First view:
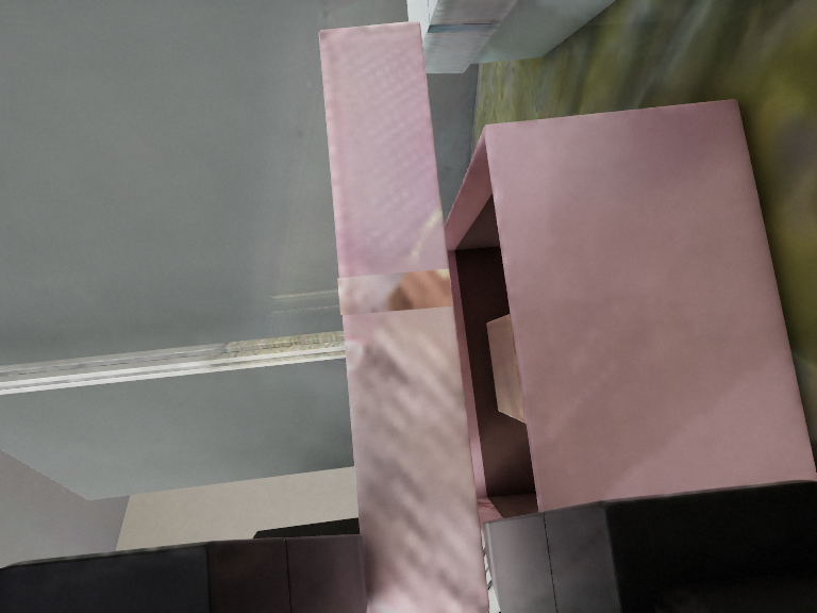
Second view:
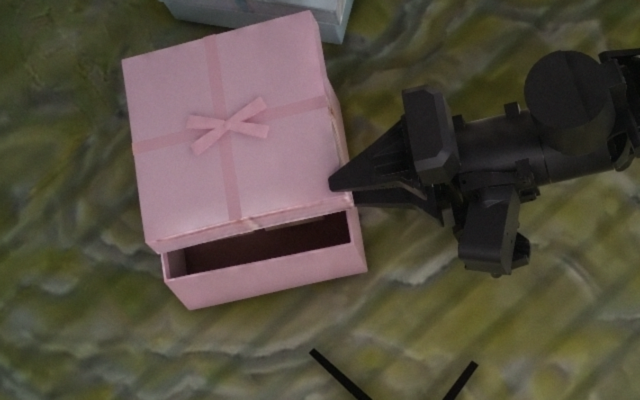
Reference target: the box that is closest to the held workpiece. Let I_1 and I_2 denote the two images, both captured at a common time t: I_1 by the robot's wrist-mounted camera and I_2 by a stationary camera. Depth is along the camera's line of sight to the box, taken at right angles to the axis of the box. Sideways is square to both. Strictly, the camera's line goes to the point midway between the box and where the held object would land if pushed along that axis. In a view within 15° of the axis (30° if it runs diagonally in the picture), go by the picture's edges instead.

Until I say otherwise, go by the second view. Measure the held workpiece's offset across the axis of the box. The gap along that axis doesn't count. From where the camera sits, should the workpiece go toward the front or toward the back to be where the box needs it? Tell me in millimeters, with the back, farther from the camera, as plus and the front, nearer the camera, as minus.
-22 mm
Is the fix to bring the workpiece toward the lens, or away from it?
Toward the lens, 22 mm.
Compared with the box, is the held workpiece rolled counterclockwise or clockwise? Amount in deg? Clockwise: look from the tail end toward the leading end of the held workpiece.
Counterclockwise, 1°
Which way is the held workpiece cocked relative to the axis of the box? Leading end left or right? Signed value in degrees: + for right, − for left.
+3
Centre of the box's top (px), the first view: (470, 374)
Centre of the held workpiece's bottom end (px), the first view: (439, 318)
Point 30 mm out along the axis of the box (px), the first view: (399, 382)
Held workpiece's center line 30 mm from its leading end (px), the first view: (368, 326)
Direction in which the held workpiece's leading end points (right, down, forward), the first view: [0.99, -0.11, -0.01]
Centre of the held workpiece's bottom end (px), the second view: (240, 138)
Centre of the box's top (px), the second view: (244, 173)
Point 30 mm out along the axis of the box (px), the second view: (236, 160)
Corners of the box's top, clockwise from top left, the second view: (138, 105), (324, 65), (354, 244), (162, 283)
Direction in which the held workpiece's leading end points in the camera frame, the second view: [0.23, 0.31, 0.92]
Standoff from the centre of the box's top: 11 mm
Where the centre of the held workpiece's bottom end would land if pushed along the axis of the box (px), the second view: (243, 143)
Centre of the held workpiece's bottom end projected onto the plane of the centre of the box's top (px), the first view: (464, 315)
